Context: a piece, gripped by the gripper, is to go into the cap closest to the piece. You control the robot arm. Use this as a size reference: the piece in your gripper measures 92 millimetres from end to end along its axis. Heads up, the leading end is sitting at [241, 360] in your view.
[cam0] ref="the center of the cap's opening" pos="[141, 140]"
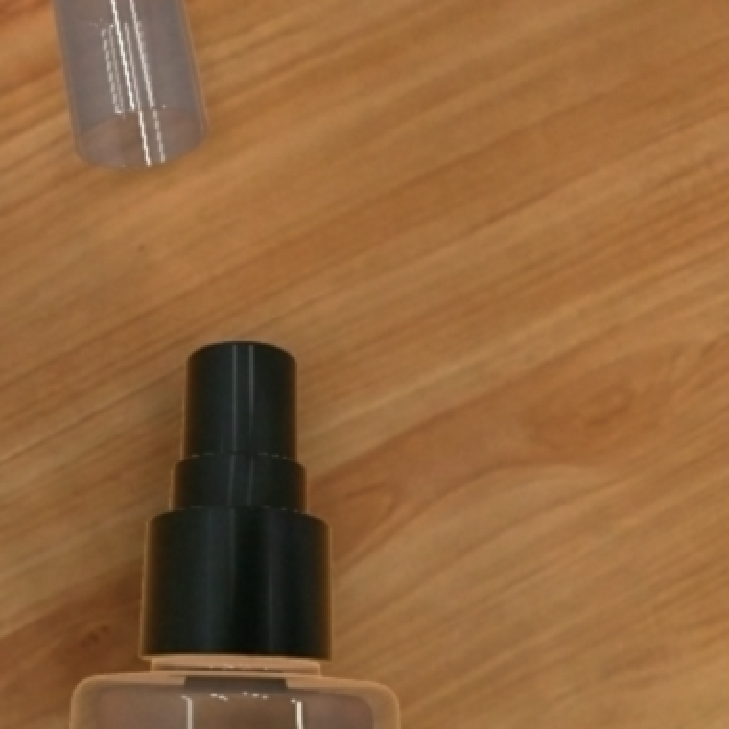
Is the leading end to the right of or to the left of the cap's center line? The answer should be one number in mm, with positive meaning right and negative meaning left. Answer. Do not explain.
+8.1
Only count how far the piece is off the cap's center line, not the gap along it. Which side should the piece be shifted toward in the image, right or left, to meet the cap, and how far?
Left, 8.1 mm
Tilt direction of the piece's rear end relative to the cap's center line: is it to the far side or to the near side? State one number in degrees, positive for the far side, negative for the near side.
-13
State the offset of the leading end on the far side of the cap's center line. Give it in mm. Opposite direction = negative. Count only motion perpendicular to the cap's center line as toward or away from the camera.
-7.0
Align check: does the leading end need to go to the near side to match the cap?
No
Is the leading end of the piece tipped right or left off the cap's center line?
Right
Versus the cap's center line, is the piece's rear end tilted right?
No
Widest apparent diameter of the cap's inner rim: 124 px
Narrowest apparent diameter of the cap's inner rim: 53 px
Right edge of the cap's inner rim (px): [203, 129]
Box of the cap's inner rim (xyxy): [80, 110, 203, 167]
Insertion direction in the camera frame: [-0.18, -0.98, 0.12]
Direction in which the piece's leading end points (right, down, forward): [0.02, -0.94, 0.33]
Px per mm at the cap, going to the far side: 3.0
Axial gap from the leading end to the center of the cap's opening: 34.9 mm
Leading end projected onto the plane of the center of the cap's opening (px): [195, 108]
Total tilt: 17 degrees
